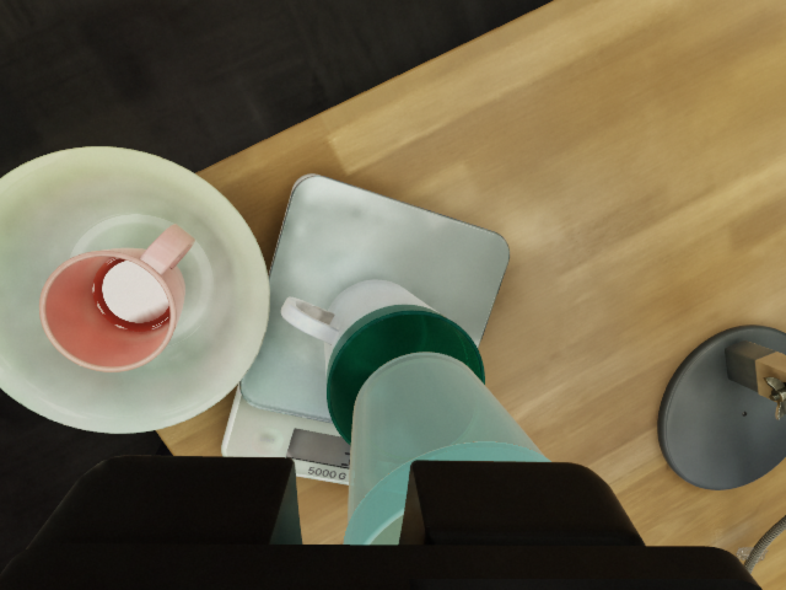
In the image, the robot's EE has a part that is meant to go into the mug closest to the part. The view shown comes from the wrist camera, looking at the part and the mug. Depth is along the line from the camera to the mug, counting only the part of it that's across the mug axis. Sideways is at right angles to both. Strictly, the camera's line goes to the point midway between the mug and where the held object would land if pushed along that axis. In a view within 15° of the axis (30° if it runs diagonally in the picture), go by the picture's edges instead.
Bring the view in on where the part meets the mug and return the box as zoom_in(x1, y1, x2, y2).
zoom_in(250, 260, 510, 520)
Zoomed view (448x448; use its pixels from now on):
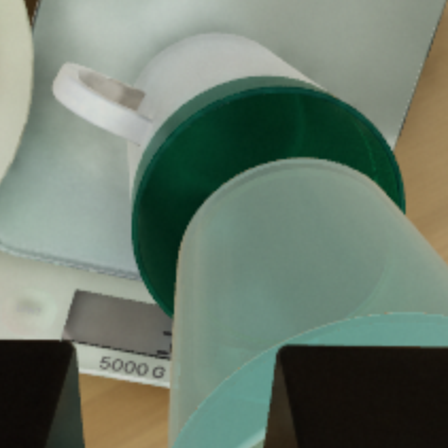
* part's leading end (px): [289, 254]
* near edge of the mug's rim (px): [209, 111]
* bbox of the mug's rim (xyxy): [138, 93, 400, 345]
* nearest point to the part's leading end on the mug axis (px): [290, 253]
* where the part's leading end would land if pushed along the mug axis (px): [272, 223]
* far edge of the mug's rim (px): [331, 324]
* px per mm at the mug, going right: 3.8
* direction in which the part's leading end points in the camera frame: [-0.16, -0.38, 0.91]
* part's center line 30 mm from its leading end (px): [318, 336]
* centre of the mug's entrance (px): [273, 222]
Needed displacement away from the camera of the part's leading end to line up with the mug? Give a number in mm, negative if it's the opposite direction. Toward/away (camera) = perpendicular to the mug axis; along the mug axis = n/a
-0.1
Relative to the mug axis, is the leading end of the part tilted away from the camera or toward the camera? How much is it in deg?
toward, 8°
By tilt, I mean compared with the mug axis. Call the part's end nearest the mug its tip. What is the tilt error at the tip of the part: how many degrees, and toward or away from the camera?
8° toward the camera
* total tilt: 10°
